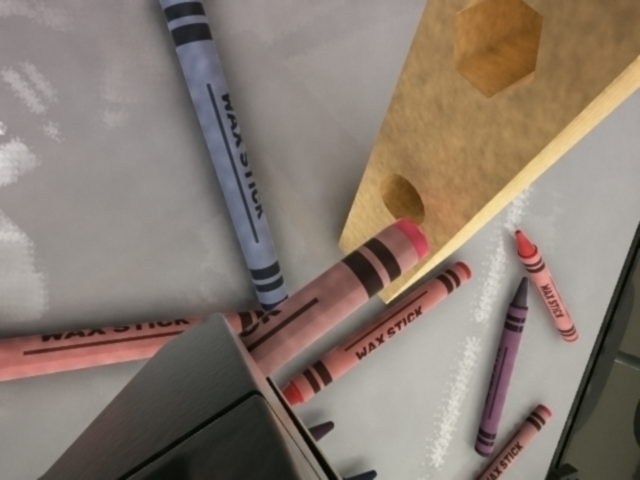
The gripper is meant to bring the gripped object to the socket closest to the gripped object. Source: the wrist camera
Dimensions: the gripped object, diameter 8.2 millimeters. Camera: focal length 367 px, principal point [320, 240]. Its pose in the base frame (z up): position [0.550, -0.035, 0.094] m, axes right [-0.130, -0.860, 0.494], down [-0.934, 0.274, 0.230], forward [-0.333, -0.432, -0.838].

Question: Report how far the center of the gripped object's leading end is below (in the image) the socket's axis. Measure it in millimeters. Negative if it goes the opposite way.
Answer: 6.8
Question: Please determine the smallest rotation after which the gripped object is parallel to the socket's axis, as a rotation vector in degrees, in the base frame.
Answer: [7, 2, -6]
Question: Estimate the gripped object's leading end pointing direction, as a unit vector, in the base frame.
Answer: [0.36, -0.92, 0.12]
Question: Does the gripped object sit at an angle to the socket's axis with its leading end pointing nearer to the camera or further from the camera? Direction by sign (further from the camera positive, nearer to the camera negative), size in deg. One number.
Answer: -9
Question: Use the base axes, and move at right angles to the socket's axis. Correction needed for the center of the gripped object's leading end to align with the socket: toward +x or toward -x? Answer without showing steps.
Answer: +x
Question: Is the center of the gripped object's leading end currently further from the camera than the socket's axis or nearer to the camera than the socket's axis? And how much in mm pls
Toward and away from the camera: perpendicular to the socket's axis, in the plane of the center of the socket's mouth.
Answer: nearer, 6.8 mm
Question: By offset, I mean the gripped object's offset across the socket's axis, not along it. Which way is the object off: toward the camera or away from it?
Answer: Toward the camera, 6.8 mm.
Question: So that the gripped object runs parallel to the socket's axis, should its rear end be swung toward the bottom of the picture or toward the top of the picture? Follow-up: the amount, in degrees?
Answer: up, 1°
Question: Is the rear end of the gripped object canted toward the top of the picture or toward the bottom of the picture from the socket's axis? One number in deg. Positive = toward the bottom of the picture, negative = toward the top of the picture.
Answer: 1
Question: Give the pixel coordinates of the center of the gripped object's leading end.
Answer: [414, 235]
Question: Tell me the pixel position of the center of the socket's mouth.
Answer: [401, 200]
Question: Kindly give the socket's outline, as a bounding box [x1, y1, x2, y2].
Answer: [379, 172, 424, 227]
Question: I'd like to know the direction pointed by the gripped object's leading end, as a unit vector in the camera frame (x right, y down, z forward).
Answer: [0.81, -0.56, 0.18]
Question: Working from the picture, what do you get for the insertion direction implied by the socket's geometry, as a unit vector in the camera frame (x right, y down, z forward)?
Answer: [0.79, -0.51, 0.33]
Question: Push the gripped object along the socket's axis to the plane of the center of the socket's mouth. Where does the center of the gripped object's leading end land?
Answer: [438, 217]
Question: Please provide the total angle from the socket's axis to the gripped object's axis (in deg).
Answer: 9°
